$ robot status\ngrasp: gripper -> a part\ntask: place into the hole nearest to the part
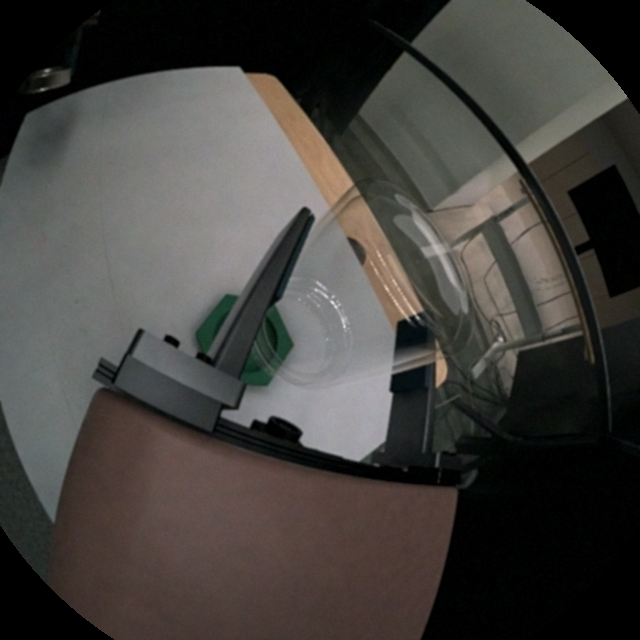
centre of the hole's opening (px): [245, 339]
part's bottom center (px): [290, 337]
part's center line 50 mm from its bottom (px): [342, 306]
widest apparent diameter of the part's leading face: 96 px
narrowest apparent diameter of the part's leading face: 78 px
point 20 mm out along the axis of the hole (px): [249, 335]
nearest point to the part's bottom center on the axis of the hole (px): [267, 311]
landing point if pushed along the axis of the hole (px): [261, 355]

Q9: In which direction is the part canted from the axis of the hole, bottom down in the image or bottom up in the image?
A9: down

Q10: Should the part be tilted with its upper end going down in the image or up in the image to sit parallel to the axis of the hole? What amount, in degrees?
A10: down, 8°

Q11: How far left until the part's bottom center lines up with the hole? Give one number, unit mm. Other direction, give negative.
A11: +16

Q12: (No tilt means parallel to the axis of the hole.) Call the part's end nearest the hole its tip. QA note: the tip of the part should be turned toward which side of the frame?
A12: Right

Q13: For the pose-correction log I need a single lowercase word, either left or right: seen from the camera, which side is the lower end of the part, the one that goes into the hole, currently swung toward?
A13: left

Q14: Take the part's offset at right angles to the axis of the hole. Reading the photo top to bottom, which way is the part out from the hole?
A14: Toward the bottom

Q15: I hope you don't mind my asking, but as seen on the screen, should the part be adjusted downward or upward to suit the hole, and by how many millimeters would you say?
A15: Upward, 15 mm
